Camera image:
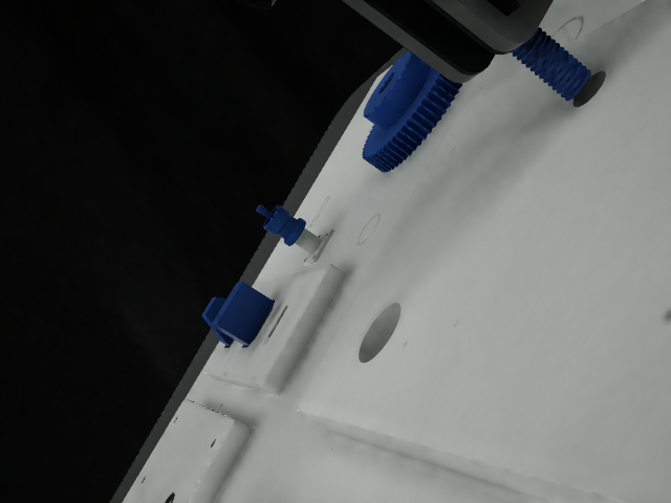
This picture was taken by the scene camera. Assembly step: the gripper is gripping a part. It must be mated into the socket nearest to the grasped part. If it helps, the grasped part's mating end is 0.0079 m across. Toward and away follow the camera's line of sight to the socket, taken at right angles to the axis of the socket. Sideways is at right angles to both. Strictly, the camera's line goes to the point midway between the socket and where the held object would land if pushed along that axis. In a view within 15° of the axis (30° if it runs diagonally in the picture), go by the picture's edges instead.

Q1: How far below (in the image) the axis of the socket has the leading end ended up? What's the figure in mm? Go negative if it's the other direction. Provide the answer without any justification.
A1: 0.9
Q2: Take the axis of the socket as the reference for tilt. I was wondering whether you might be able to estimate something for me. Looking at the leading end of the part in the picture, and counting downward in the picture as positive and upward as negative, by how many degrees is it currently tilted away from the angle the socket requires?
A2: +1.8°
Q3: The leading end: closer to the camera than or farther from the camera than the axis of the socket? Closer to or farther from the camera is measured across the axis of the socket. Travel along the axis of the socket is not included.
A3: farther
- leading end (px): (578, 86)
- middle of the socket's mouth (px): (588, 88)
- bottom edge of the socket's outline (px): (574, 105)
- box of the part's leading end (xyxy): [564, 70, 592, 101]
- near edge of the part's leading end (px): (582, 89)
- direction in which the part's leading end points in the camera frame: [0.79, 0.58, 0.21]
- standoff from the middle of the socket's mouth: 1.5 mm
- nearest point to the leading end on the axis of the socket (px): (583, 84)
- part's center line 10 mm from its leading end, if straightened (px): (543, 58)
